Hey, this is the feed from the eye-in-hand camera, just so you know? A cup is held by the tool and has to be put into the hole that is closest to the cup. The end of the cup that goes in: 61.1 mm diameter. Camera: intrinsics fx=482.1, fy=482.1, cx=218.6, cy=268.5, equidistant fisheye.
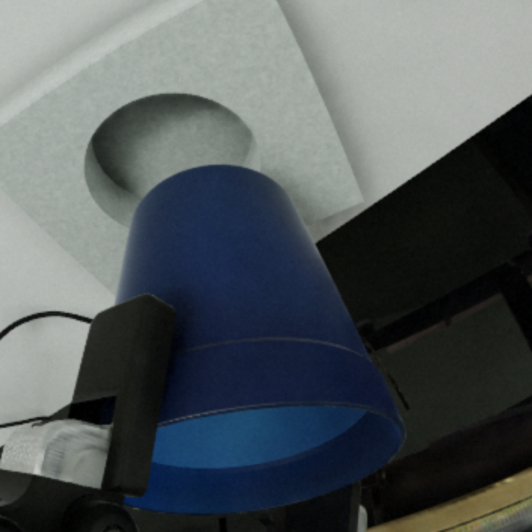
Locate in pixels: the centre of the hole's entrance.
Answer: [172, 172]

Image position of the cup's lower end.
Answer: [214, 230]

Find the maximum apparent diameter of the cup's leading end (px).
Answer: 165 px

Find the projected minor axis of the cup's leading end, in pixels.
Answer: 122 px

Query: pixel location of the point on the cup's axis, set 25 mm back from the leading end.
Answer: [221, 285]

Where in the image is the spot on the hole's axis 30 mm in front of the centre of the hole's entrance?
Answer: [174, 230]

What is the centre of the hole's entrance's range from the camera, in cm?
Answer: 16.9 cm

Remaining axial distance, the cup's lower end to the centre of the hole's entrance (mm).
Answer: 17.8 mm

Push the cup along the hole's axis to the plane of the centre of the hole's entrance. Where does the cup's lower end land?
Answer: [210, 197]

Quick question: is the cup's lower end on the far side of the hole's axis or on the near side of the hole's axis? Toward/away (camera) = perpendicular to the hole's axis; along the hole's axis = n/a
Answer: far side

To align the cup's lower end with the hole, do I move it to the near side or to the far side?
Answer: near side
